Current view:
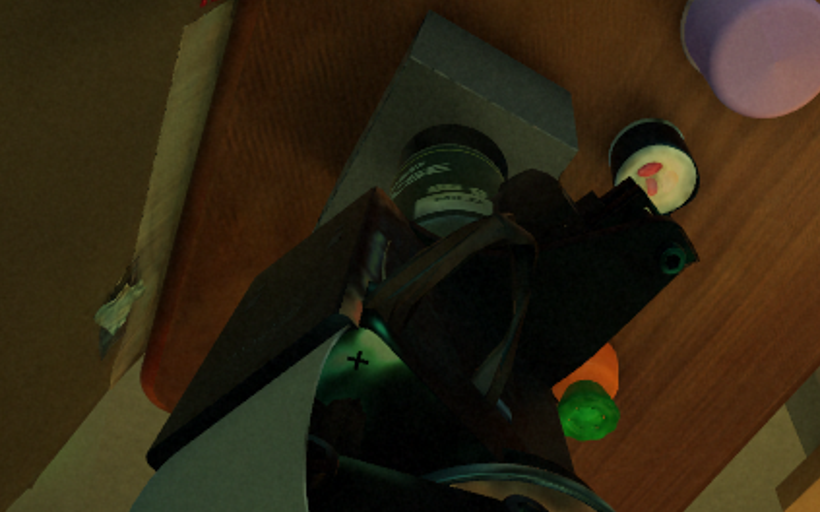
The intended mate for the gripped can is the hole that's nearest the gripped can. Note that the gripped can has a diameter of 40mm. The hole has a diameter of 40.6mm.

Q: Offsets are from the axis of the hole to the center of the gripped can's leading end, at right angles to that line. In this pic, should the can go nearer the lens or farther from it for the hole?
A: Farther

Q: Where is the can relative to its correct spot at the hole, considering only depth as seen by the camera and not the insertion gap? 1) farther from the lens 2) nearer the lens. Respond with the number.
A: 2

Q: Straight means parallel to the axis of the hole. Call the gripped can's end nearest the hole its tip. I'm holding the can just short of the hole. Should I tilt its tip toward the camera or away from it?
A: Toward the camera.

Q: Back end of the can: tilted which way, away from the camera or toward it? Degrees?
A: Toward the camera, 14.5°

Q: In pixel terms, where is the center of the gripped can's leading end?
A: (449, 201)

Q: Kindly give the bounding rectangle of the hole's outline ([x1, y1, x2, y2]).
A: [397, 124, 508, 221]

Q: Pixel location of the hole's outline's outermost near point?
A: (462, 125)

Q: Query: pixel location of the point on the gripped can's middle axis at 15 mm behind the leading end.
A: (450, 215)

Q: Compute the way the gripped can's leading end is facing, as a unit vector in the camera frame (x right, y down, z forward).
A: [-0.12, -0.31, 0.94]

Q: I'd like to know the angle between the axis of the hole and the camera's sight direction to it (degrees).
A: 29.0

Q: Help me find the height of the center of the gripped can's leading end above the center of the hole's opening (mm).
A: 23

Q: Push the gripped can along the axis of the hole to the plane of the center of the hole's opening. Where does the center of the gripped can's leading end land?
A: (455, 170)

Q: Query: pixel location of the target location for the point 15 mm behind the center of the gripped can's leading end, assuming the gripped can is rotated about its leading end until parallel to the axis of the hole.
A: (444, 225)
